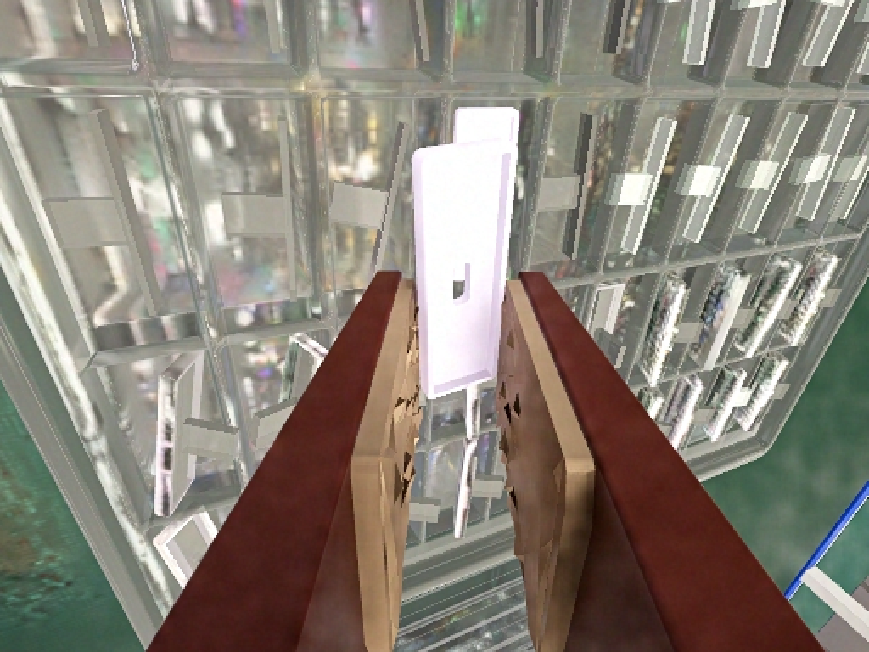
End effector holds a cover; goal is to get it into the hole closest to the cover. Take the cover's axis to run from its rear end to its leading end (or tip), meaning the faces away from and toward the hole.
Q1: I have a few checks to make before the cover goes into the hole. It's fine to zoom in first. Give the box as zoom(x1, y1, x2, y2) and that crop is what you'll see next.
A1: zoom(150, 10, 610, 470)
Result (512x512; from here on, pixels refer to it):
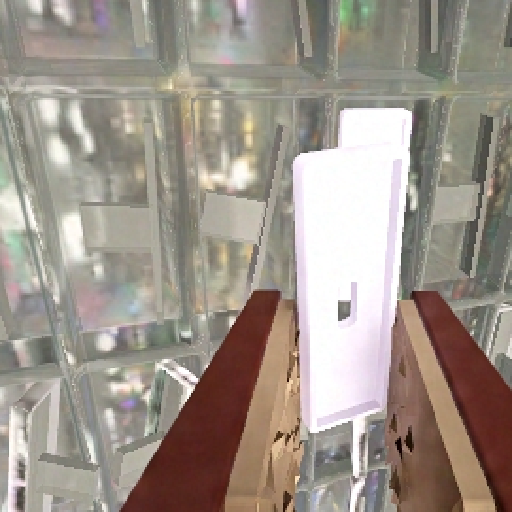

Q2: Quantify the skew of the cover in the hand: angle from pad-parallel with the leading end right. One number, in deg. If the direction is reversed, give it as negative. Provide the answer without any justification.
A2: -26

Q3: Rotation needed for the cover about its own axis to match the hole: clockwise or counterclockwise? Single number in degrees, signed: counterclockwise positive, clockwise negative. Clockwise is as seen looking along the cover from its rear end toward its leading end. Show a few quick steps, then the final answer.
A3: Across its leading end, its midline runs from x=296, y=310 to x=384, y=288
Matched to the hole, that would run from x=296, y=306 to x=383, y=292
So it's rolled about 5° counterclockwise
Final answer: -5

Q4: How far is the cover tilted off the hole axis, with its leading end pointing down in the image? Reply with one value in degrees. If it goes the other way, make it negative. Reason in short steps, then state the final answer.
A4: Leading end at x=341, y=298
10 mm back along its center line: x=383, y=342
If it were straight, that would be at x=381, y=337
The difference has a component of 5.1 px down in the image
At about 8.0 px/mm, that's 5.1 / 8.0 = 0.6 mm
Its rear end leans asin(0.6 / 10) = 3° that way, so its leading end points up in the image
Final answer: -3

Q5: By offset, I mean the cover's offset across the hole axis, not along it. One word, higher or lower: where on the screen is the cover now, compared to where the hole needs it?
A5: higher
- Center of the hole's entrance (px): x=263, y=228
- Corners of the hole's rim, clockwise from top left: x=192, y=95, x=326, y=96, x=314, y=324, x=209, y=342
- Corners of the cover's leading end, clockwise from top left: x=290, y=153, x=395, y=138, x=376, y=396, x=300, y=420
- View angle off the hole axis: 26 degrees
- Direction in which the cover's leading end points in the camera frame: [-0.42, -0.54, 0.73]
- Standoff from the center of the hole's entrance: 32.5 mm
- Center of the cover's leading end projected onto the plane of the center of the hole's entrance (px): x=258, y=219
